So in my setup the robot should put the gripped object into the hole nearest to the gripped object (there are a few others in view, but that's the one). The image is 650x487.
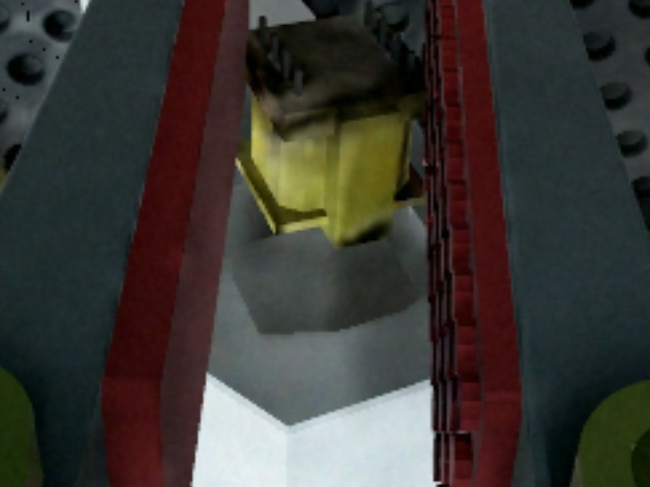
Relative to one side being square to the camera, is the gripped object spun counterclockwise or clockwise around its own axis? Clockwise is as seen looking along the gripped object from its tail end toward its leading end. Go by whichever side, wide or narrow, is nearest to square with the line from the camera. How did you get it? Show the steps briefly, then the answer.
Across its leading end, its midline runs from (250, 203) to (402, 173)
Square to the camera, that would run from (247, 184) to (408, 191)
So it's rolled about 22° counterclockwise
Final answer: Counterclockwise
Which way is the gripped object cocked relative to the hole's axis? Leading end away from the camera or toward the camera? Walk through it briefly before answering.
If it were straight, the gripped object would be seen about 47° from end-on
It's seen about 55° from end-on
Its tail end leans 55 - 47 = 8° away from the camera, so its leading end points toward the camera
Final answer: Toward
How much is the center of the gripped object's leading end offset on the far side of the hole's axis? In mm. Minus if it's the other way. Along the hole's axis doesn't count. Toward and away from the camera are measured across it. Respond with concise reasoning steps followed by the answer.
Leading end at (328, 188), hole at (324, 239)
Gap along the axis ≈ 12.3 mm
Pushed straight in, it lands at (325, 279)
Its miss has a component of 39.8 px toward the camera
Scale that way ≈ 7.34 px/mm
Offset = 39.8 / 7.34 = 5.4 mm
Final answer: -5.4
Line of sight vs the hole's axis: 44°
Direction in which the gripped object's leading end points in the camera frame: [-0.06, 0.89, 0.45]
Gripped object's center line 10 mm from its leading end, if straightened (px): (330, 106)
